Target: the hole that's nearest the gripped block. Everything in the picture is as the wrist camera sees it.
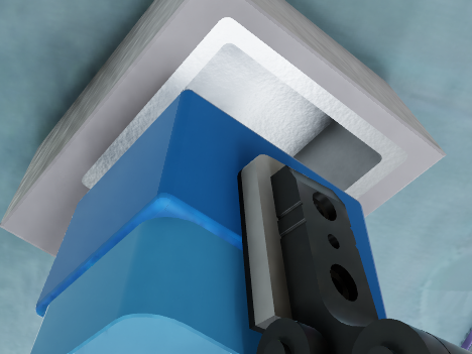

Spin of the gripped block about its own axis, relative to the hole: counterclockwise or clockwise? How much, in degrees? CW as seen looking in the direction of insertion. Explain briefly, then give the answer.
Across its leading end, its midline runs from (125, 149) to (287, 249)
Matched to the hole, that would run from (128, 146) to (285, 250)
So it's rolled about 2° counterclockwise
=> Counterclockwise, 2 degrees
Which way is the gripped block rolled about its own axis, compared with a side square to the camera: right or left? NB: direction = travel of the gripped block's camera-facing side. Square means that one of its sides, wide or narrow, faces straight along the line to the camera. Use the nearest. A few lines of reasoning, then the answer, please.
Across its leading end, its midline runs from (125, 149) to (287, 249)
Square to the camera, that would run from (111, 186) to (314, 216)
So it's rolled about 33° right
=> Right
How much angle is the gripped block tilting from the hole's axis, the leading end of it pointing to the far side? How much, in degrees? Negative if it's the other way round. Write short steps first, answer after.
Leading end at (210, 201)
30 mm back along its center line: (199, 292)
If it were straight, that would be at (214, 283)
The difference has a component of 9.4 px to the far side
At about 2.77 px/mm, that's 9.4 / 2.77 = 3.4 mm
Its rear end leans asin(3.4 / 30) = 7° that way, so its leading end points to the near side
=> -7
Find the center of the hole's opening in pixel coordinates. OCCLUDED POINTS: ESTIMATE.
(239, 169)
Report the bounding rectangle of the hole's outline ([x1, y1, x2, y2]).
[101, 39, 385, 270]
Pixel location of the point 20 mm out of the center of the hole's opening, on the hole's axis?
(245, 211)
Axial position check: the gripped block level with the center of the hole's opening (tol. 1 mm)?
No
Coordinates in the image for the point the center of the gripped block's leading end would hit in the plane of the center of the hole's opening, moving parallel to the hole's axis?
(208, 169)
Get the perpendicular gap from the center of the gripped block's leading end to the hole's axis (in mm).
10.4 mm
